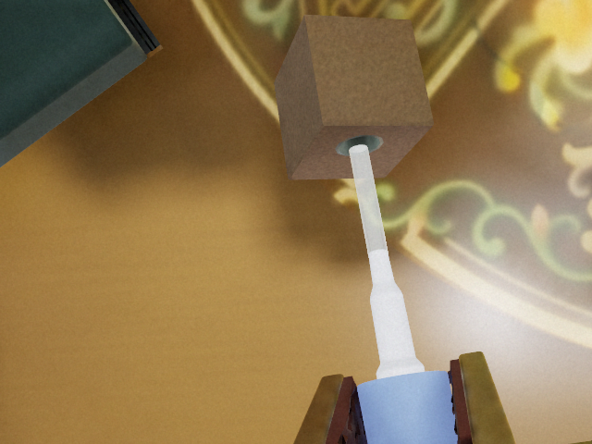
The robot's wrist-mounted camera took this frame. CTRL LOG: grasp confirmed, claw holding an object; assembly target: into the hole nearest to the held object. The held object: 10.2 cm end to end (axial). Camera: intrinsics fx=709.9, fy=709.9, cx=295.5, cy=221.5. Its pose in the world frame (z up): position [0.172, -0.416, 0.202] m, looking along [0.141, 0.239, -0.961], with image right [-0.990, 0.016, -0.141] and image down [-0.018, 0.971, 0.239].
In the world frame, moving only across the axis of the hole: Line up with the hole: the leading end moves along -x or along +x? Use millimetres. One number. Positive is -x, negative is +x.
0.5
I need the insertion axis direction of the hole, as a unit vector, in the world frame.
[0.20, -0.84, -0.51]
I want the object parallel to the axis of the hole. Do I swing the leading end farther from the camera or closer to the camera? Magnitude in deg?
0 deg
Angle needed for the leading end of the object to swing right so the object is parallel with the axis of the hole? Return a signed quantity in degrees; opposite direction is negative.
0
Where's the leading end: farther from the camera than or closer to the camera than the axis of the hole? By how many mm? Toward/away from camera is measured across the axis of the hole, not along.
Closer, 4.7 mm
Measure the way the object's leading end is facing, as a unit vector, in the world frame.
[0.20, -0.84, -0.51]
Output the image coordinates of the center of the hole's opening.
(359, 145)
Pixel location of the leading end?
(358, 148)
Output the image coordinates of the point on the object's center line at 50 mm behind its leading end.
(395, 347)
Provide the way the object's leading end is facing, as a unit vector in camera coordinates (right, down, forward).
[-0.14, -0.94, 0.31]
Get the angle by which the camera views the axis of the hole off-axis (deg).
66 deg
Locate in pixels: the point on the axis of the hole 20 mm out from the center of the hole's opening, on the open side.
(372, 218)
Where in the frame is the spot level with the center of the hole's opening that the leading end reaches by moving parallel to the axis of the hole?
(356, 138)
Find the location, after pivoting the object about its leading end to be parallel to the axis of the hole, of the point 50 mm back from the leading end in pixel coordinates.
(394, 347)
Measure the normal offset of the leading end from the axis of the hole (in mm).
4.7 mm
